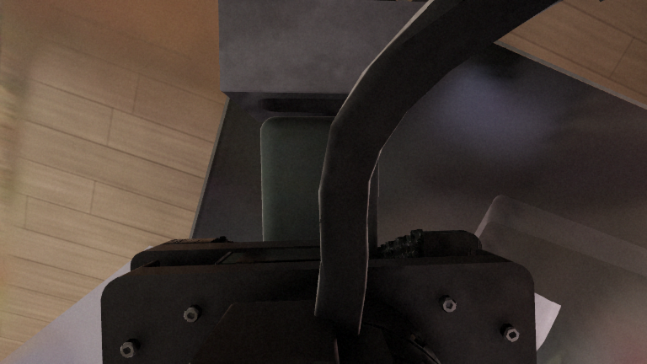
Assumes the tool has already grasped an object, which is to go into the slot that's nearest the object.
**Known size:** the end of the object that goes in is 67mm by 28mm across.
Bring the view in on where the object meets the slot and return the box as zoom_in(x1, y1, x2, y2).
zoom_in(190, 0, 440, 250)
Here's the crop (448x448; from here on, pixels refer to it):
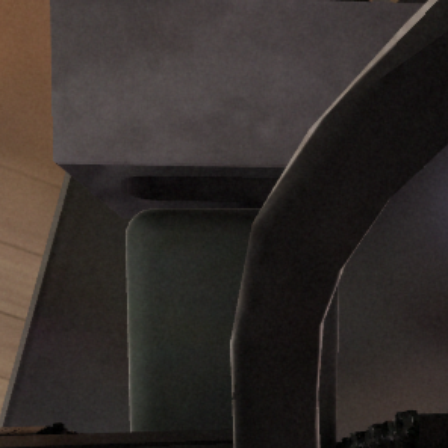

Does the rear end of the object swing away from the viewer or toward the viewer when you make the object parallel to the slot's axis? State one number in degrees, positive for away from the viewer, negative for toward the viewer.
-1

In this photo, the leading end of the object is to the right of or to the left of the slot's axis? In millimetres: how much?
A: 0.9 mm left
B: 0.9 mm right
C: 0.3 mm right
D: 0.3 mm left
A

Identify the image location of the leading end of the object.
x=233, y=211

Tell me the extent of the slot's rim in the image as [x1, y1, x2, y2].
[113, 175, 359, 202]

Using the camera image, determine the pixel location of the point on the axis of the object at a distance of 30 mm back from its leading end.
x=233, y=303

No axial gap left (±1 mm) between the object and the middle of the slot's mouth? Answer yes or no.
no

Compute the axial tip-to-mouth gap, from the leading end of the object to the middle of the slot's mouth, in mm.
6.1 mm

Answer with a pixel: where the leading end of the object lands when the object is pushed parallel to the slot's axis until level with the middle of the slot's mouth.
x=233, y=192

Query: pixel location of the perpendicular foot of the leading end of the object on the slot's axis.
x=236, y=210

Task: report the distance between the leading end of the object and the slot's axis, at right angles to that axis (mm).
2.6 mm
